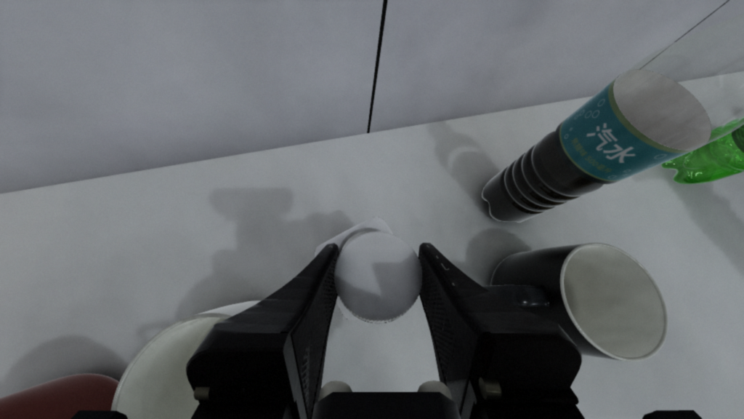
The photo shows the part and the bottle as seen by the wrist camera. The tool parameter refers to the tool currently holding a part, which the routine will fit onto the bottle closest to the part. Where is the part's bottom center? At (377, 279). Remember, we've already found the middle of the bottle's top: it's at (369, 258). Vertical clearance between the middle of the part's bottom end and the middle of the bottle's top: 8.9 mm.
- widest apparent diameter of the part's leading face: 82 px
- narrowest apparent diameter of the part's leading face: 80 px

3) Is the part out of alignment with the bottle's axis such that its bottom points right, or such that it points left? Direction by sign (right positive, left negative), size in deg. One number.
6

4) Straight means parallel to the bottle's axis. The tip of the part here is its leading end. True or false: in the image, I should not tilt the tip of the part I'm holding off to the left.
False

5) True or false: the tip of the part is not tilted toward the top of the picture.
True

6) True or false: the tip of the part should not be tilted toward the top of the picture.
False
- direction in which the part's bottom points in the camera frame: [0.01, 0.47, 0.88]
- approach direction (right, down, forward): [-0.10, 0.34, 0.94]
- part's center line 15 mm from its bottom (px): (378, 272)

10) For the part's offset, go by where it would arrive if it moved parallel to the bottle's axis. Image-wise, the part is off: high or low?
Low
